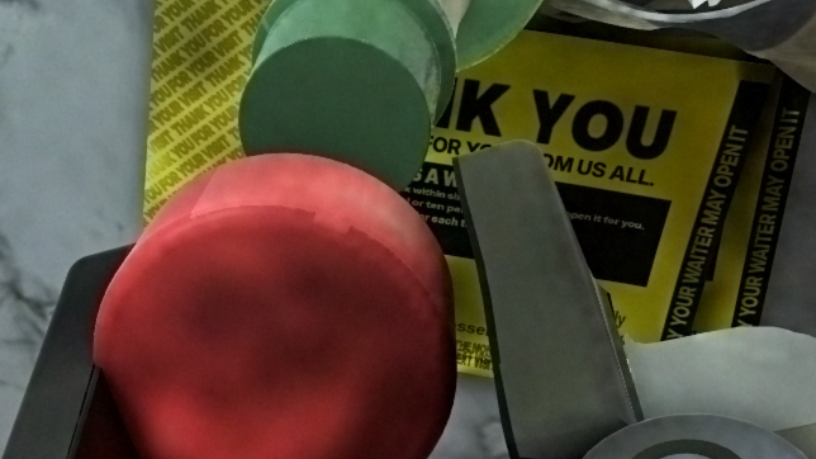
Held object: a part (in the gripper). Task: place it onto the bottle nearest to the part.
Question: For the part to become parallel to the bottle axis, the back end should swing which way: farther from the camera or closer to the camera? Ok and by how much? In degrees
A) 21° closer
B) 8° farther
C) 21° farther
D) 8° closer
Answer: B
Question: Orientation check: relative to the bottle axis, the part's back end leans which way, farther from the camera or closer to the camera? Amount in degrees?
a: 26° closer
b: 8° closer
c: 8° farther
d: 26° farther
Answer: b
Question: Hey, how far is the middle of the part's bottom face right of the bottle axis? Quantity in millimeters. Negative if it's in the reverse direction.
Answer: 0.4
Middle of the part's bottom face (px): [288, 303]
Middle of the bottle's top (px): [332, 128]
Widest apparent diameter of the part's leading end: 325 px
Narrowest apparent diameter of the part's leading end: 288 px
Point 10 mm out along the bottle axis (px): [321, 167]
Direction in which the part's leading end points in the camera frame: [0.18, -0.30, 0.94]
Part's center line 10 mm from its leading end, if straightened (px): [269, 374]
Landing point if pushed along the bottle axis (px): [335, 130]
